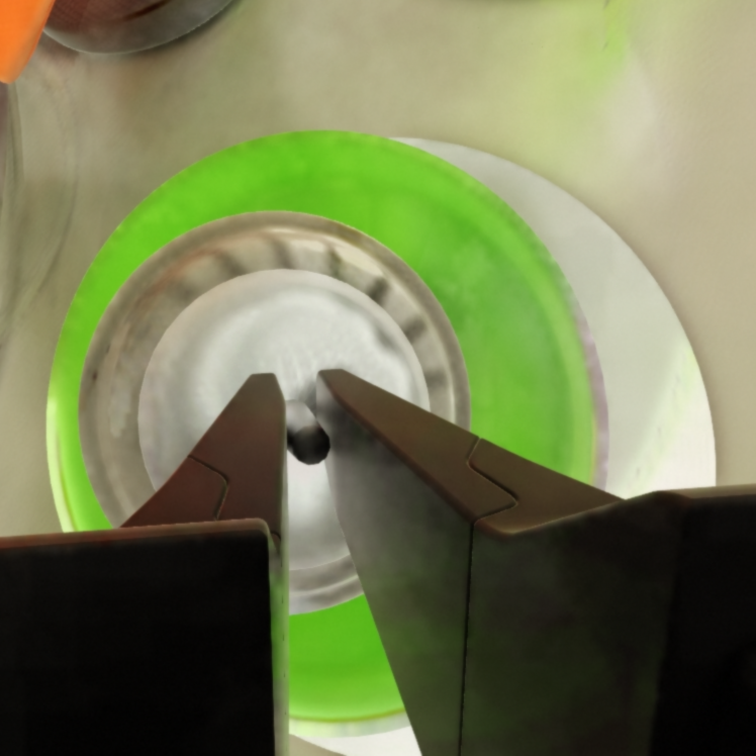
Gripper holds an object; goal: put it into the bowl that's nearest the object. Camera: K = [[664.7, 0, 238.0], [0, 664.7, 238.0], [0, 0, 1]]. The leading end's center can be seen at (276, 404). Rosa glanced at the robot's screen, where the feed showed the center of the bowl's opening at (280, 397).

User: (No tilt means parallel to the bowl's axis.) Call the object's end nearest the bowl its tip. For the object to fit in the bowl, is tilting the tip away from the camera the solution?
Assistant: No
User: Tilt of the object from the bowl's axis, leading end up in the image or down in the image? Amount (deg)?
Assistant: 5.9° up
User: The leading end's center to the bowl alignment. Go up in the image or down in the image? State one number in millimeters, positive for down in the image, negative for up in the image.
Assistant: -2
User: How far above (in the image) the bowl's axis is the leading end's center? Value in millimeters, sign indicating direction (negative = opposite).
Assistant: -2
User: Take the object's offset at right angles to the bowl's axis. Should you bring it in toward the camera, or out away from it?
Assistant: Out away from it
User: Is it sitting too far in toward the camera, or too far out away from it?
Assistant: Too far in toward the camera
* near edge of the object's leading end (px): (469, 416)
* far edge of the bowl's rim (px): (55, 372)
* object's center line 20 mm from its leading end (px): (288, 418)
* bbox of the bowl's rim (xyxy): [52, 140, 593, 723]
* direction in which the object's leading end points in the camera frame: [-0.05, 0.12, 0.99]
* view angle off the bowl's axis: 19.2°
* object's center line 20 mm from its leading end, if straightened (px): (240, 401)
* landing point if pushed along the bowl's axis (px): (330, 410)
